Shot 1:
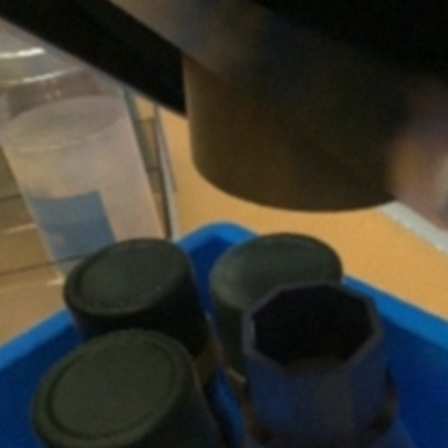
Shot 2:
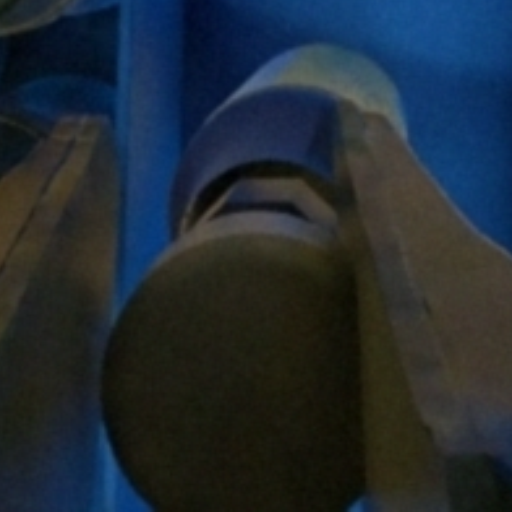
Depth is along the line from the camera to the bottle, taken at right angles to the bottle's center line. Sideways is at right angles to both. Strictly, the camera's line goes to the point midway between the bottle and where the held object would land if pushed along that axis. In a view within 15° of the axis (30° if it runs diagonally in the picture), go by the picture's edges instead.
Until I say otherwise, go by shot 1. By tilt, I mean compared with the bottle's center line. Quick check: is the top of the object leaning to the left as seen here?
No.

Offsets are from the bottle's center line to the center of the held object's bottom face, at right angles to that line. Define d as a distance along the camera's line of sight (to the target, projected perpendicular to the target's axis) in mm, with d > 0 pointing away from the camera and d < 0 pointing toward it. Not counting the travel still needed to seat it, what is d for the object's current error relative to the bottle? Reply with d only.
-1

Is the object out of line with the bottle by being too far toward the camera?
Yes

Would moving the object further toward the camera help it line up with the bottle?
No

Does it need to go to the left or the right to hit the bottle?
left

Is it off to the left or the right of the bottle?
right
